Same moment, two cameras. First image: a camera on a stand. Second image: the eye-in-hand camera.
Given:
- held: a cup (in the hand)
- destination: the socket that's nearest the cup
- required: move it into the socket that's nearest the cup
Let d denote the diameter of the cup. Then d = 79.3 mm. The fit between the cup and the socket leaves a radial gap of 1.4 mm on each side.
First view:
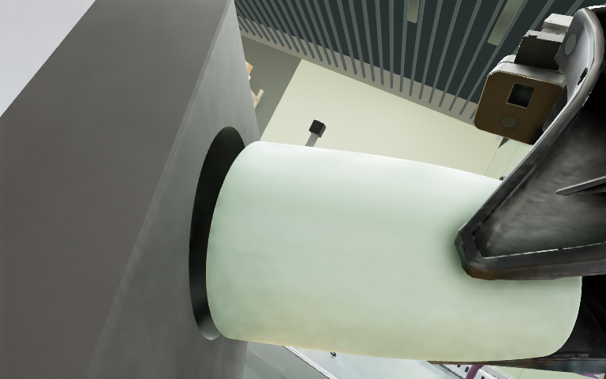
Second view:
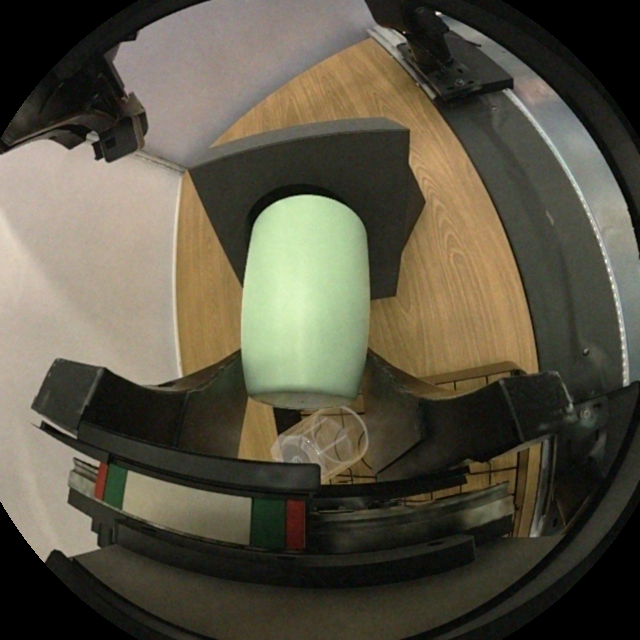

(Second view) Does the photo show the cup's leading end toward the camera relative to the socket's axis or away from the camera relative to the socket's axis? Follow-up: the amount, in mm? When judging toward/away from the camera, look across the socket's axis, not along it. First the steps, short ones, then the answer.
The second view: leading end at (308, 242), socket at (300, 236)
The first view: leading end at (254, 235), socket at (229, 228)
Let g be the gap along the axis, d the offset away from the second view's camera, and s the offset to the right in the second view
s ≈ 5.7 mm
In the second view it looks 4.7 mm out along the axis: 0.56 g + 0.83 d - 0.02 s = 4.7
In the first view it looks 10.5 mm out along the axis: 0.96 g - 0.14 d + 0.23 s = 10.5
Solving: g = 9.5 mm, d = -0.6 mm
Answer: toward, 0.6 mm
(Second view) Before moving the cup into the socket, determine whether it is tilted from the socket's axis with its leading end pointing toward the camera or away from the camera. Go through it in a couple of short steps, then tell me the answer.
If it were straight, the cup would be seen about 36° from end-on
It's seen about 44° from end-on
Its tail end leans 44 - 36 = 8° away from the camera, so its leading end points toward the camera
Answer: toward
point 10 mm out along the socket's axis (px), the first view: (253, 229)
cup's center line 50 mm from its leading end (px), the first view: (376, 251)
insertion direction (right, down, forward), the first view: [-1.00, -0.05, 0.05]
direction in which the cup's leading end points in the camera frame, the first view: [-0.97, -0.08, 0.23]
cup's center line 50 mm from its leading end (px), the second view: (305, 304)
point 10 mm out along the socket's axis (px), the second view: (300, 244)
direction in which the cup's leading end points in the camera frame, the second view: [0.01, -0.88, 0.48]
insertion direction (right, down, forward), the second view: [-0.10, -0.79, 0.60]
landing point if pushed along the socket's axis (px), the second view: (308, 235)
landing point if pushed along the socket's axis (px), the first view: (232, 234)
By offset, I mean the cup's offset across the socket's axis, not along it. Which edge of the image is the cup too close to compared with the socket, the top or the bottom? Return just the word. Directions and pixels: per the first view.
bottom
